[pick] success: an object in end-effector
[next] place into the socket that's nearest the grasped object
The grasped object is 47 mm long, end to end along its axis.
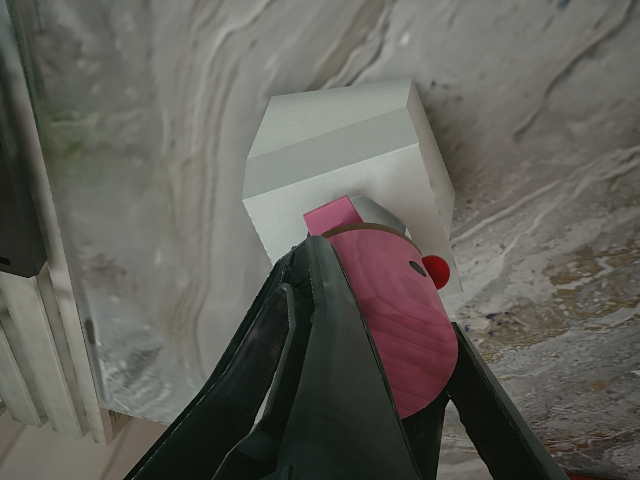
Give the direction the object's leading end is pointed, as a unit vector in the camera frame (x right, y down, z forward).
[-0.10, -0.52, 0.85]

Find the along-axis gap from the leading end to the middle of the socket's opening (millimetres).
7

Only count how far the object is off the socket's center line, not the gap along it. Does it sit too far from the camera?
No.

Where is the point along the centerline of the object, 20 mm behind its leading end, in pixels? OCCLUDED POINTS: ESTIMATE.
(359, 292)

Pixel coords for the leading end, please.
(347, 246)

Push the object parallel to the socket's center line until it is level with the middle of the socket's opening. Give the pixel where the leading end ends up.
(346, 232)

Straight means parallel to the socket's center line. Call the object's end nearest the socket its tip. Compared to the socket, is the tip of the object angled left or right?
Left.

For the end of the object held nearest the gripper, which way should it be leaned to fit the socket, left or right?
left

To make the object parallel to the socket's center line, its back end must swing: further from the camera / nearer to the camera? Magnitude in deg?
1 degree further

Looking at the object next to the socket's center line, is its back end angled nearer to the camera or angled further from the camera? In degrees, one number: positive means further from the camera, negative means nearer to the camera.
-1

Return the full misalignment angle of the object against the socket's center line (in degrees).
4
